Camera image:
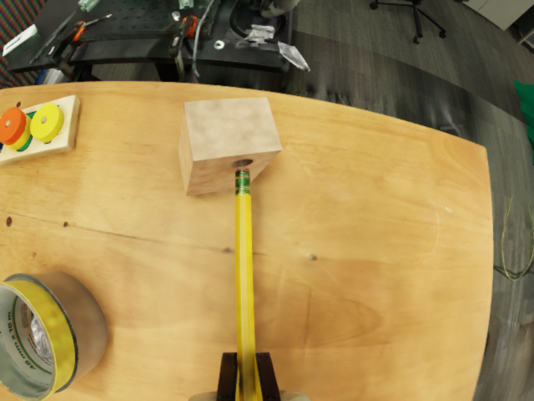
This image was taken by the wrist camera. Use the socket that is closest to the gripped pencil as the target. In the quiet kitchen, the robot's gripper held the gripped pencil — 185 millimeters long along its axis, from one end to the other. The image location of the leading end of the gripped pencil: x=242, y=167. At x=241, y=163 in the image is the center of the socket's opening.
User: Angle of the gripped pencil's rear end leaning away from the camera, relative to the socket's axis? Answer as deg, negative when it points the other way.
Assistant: -14

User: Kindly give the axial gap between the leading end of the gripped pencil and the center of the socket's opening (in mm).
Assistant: 1.1 mm

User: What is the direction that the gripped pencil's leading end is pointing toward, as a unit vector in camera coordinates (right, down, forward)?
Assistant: [-0.04, -0.92, 0.39]

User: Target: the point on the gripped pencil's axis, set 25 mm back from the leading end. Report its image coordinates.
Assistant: x=242, y=207

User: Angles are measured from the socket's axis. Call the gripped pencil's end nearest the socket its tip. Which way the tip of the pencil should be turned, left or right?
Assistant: It should be turned to the left.

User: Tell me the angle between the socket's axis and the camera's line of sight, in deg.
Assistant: 72°

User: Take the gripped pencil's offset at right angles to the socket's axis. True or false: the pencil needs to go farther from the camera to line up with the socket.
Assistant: False

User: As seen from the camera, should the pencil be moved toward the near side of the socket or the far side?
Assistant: near

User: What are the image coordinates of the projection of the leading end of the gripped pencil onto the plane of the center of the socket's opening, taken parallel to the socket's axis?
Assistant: x=242, y=165
